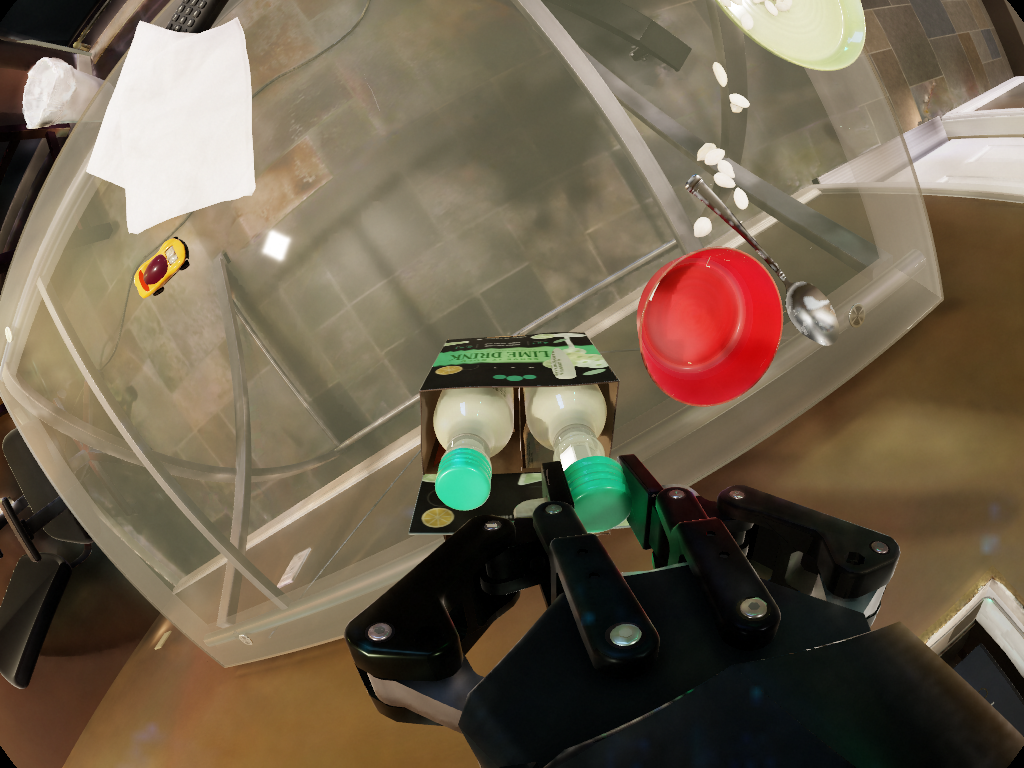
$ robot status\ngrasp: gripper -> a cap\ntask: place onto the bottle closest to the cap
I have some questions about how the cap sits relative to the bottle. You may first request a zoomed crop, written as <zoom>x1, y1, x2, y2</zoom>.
<zoom>510, 360, 700, 550</zoom>
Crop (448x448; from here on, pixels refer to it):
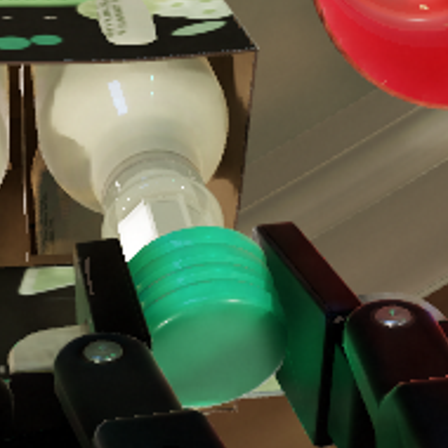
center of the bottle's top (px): (175, 273)
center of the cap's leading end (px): (191, 281)
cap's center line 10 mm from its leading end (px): (203, 325)
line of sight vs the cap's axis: 46.2 deg
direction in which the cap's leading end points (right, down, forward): [-0.04, -0.53, 0.85]
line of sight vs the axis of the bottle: 34.5 deg
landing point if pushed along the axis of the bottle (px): (169, 206)
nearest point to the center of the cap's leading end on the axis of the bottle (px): (197, 352)
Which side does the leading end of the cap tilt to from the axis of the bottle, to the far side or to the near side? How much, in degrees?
11.1 deg to the near side
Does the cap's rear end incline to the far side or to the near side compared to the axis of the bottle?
far side
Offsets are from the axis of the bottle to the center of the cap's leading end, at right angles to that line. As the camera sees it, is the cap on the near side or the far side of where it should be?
the near side
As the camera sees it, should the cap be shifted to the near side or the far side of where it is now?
the far side
